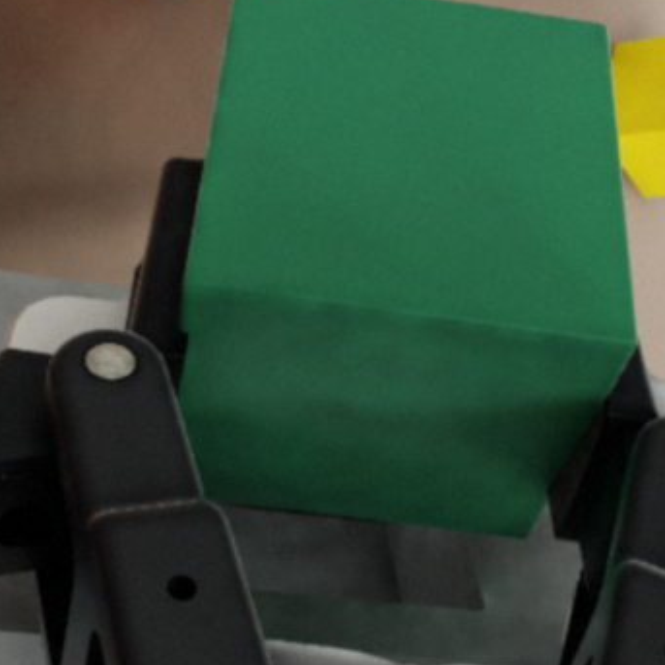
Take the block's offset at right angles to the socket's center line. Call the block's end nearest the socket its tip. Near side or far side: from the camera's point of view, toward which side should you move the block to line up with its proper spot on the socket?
Near side
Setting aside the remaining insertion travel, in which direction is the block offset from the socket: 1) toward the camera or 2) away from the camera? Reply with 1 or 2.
2
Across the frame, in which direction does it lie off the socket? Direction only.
right
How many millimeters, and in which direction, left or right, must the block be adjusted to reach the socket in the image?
7.5 mm, left
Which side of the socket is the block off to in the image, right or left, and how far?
Right, 7.5 mm
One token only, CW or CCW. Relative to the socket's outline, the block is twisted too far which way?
CW
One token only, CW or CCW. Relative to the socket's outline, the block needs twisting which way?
CCW
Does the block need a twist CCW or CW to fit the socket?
It needs a 5° twist CCW.
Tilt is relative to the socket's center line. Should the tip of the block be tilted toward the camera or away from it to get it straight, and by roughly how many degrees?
Toward the camera, 28°
